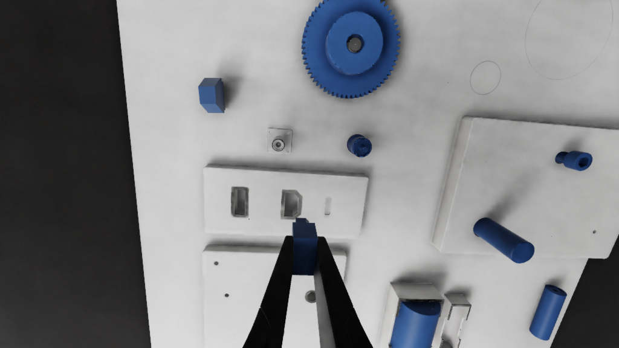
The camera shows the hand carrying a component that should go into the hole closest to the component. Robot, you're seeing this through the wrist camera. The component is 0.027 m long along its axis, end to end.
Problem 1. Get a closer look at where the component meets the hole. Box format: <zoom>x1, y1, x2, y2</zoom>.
<zoom>240, 160, 360, 280</zoom>
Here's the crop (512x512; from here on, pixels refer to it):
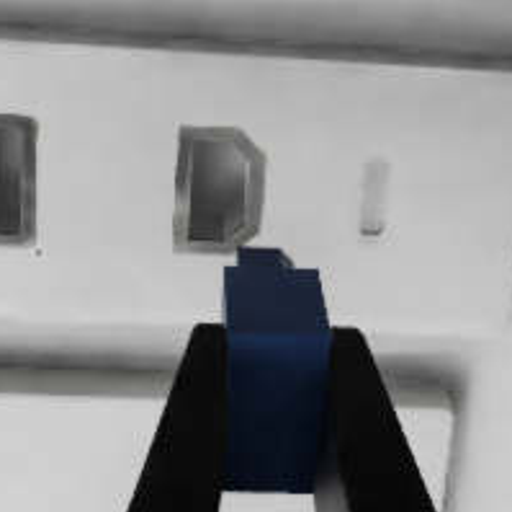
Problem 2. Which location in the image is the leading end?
[261, 302]
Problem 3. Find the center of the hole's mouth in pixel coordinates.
[219, 192]
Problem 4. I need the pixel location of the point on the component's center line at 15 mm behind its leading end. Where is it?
[267, 360]
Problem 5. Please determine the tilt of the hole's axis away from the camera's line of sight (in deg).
23
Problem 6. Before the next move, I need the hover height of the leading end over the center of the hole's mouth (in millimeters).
38.7
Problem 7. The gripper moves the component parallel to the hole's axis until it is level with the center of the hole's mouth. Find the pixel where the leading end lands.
[252, 192]
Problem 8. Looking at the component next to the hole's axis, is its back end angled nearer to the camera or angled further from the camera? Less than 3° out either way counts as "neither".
neither
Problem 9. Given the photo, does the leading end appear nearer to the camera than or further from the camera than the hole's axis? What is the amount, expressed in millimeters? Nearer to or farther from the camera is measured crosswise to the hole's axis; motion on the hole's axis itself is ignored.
0.4 mm further
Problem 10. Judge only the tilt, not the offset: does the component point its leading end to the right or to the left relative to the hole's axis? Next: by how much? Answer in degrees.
0°
